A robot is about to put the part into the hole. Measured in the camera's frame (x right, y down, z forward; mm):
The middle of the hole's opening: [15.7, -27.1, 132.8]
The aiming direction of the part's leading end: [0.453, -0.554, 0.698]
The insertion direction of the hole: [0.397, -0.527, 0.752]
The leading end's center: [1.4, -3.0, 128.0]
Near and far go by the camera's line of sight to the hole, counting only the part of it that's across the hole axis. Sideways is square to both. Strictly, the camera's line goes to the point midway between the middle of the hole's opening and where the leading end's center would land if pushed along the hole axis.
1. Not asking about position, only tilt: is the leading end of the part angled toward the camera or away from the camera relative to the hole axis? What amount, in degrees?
toward, 4°
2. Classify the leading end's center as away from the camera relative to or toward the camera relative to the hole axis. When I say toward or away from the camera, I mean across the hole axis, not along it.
away
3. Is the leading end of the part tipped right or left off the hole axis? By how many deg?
right, 2°
